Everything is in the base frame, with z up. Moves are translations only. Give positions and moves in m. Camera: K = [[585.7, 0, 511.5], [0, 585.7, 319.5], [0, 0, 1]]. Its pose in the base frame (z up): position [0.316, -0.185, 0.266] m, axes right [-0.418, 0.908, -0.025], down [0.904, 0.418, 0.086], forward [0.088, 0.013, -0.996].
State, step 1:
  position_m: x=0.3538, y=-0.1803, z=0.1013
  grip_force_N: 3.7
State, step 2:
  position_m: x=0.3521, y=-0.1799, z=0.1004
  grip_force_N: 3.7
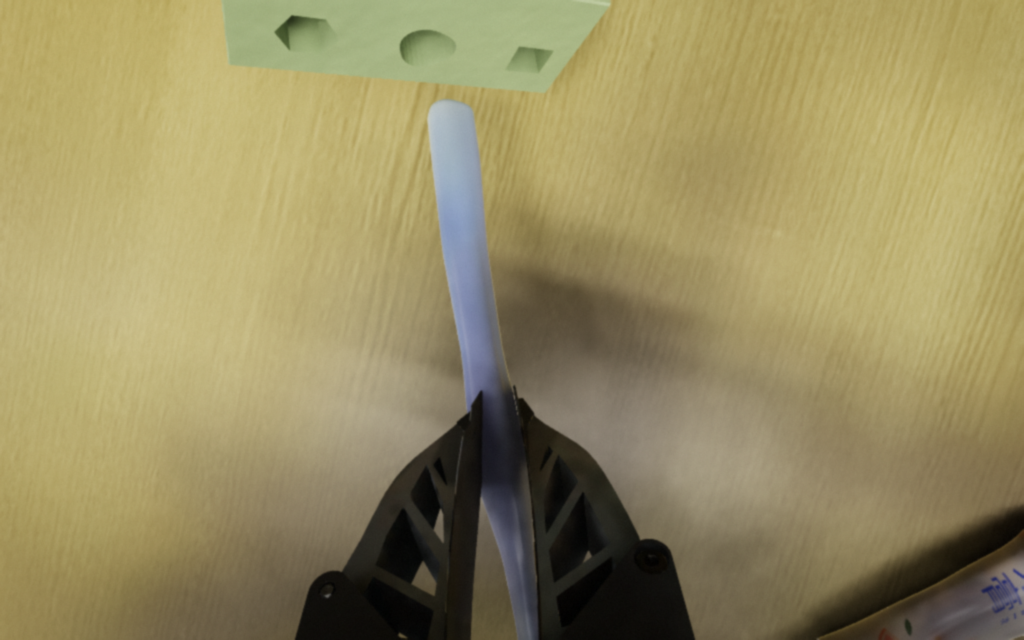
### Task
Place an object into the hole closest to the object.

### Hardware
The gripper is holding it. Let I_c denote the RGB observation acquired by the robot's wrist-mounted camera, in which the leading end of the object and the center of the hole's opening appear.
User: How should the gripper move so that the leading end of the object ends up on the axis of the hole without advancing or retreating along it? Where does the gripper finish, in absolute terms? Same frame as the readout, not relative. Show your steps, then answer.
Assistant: Now at x=0.3521, y=-0.1799, z=0.1004
Move by x=0.0005, y=-0.0035, z=0.0059
x: 0.3521 + 0.0005 = 0.3526
y: -0.1799 - 0.0035 = -0.1834
z: 0.1004 + 0.0059 = 0.1063
Answer: x=0.3526, y=-0.1834, z=0.1063
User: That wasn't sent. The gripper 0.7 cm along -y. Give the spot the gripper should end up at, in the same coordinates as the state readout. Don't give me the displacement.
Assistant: x=0.3521, y=-0.1869, z=0.1004
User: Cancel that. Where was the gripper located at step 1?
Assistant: x=0.3538, y=-0.1803, z=0.1013
